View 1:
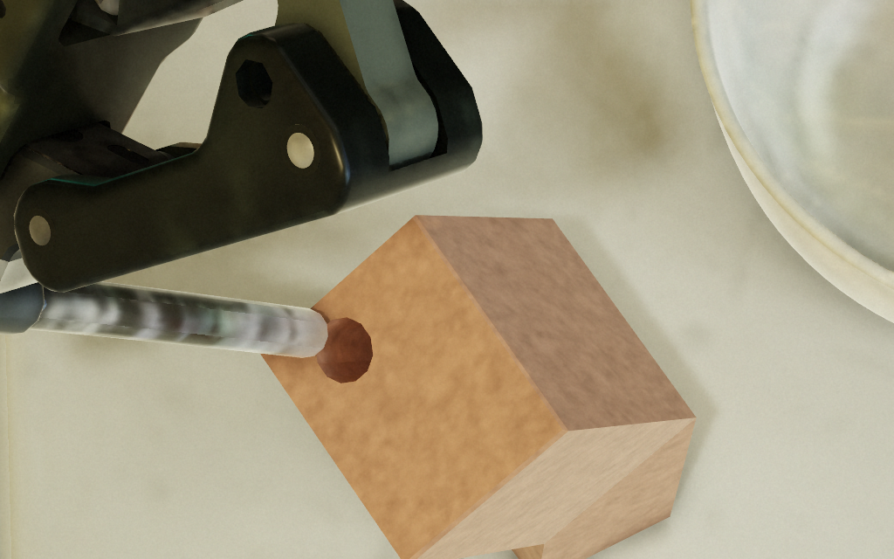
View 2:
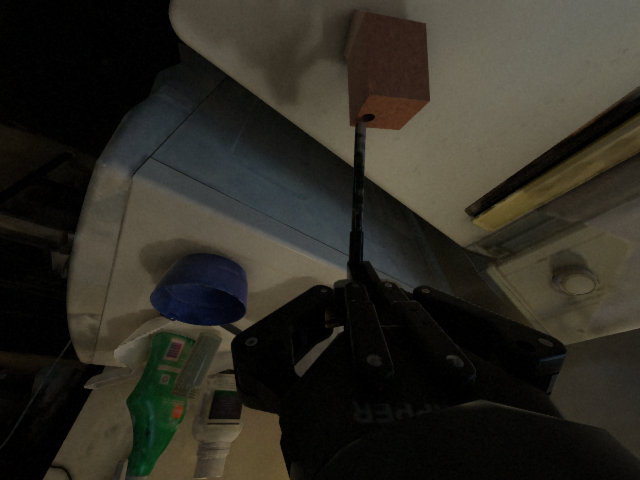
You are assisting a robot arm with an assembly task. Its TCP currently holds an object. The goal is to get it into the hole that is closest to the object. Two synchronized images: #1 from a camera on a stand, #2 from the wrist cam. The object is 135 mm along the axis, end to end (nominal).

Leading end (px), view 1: (310, 333)
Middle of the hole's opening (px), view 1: (344, 350)
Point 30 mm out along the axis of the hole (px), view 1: (257, 354)
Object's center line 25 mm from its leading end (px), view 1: (231, 324)
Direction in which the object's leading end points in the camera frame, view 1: [0.48, 0.07, 0.88]
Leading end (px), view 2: (360, 123)
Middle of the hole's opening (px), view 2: (367, 117)
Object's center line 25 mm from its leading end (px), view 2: (359, 154)
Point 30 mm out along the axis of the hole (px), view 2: (369, 156)
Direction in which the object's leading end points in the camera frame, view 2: [0.04, -1.00, 0.06]
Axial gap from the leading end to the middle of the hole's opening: 3.7 mm
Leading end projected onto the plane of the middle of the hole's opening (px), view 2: (360, 118)
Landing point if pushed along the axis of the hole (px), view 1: (320, 333)
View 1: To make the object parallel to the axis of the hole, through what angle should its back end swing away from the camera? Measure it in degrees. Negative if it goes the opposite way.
-2
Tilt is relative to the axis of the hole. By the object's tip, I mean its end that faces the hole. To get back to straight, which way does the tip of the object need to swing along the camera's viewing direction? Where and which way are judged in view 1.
Away from the camera
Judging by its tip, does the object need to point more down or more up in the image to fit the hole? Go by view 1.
up
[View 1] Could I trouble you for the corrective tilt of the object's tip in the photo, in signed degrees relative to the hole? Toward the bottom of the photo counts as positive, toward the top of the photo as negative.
-4°
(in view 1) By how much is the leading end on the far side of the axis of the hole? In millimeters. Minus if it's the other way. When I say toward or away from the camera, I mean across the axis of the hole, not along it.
4.4
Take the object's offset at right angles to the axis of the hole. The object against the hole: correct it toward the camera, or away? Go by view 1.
toward the camera
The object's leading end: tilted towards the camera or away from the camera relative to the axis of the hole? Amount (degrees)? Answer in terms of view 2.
3° away
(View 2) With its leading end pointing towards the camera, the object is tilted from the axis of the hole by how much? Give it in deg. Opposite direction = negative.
-3
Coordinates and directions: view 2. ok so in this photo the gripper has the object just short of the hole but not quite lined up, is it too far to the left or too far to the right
too far to the left
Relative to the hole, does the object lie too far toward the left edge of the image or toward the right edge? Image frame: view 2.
It lies too far toward the left edge.
